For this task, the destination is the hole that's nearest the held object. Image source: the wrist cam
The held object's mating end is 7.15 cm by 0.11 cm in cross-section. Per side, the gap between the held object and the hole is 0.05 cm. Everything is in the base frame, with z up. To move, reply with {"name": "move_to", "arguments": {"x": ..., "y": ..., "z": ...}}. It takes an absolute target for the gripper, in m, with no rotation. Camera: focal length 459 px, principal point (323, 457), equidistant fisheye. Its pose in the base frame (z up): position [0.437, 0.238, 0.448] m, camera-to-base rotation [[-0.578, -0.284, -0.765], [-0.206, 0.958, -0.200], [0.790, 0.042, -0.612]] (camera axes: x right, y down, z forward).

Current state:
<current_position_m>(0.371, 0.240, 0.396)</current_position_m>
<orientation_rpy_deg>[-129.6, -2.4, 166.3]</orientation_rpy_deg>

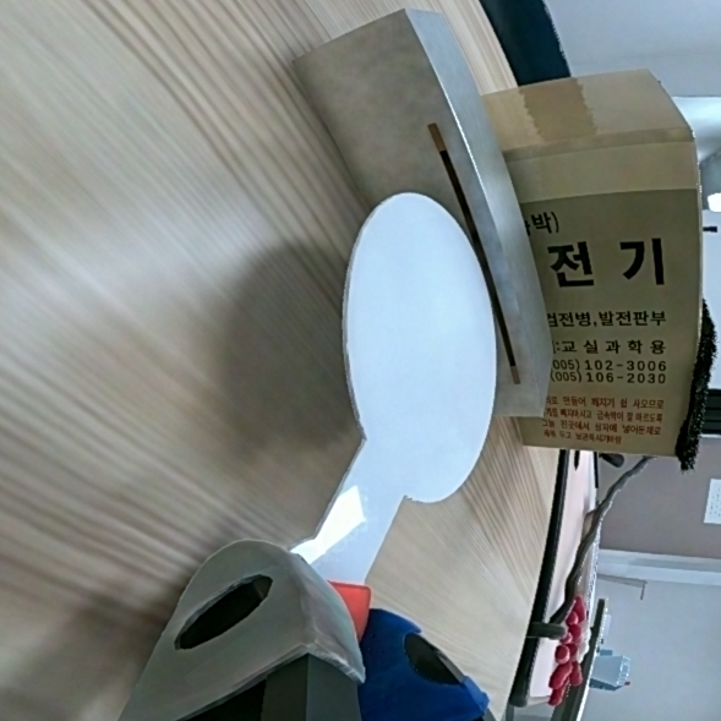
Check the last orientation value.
[-129.6, -2.4, 166.3]

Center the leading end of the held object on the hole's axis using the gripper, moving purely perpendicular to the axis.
{"name": "move_to", "arguments": {"x": 0.368, "y": 0.241, "z": 0.397}}
